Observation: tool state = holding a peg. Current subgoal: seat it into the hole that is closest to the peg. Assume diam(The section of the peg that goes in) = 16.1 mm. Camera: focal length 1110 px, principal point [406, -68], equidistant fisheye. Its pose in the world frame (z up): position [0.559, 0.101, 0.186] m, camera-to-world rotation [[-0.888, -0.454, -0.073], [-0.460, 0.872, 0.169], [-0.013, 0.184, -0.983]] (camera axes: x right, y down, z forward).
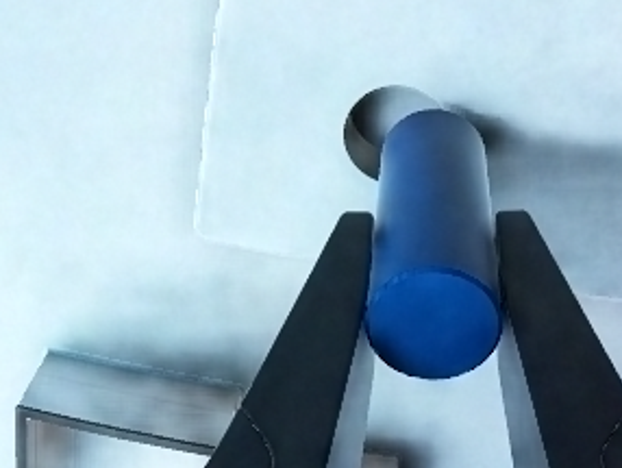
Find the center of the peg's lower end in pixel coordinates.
[433, 155]
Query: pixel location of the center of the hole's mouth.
[396, 135]
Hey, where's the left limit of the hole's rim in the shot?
[343, 134]
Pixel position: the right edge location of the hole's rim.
[450, 136]
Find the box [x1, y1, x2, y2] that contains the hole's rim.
[344, 86, 449, 184]
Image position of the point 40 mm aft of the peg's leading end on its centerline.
[435, 286]
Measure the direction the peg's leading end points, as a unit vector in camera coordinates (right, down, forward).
[0.02, -0.22, 0.98]
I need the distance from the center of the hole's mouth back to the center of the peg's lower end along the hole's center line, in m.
0.0037 m
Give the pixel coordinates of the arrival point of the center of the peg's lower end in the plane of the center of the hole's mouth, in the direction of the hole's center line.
[433, 146]
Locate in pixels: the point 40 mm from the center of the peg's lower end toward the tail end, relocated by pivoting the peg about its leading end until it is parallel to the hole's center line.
[436, 276]
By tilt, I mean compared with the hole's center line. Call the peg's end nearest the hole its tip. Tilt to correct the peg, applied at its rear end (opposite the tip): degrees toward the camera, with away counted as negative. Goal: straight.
2°
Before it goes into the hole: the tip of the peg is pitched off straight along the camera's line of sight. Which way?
Toward the lens
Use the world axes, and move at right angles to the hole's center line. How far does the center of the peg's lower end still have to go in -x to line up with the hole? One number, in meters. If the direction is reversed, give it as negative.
-0.0060
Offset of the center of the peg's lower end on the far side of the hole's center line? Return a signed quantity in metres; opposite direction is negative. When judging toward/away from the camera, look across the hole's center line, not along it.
0.0018
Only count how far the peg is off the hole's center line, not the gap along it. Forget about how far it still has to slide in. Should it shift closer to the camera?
Yes
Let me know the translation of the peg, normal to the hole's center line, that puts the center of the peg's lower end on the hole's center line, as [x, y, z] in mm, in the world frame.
[6.0, 1.0, 0.0]
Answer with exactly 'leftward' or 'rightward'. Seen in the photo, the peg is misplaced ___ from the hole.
rightward
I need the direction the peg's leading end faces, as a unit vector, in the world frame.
[0.01, -0.03, -1.00]
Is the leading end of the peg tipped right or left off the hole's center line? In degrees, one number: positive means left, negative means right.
0
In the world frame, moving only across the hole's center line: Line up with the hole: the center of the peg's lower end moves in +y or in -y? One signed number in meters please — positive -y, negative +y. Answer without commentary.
-0.0010
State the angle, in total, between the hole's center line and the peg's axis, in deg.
2°
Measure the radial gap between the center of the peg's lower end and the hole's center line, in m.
0.0060 m
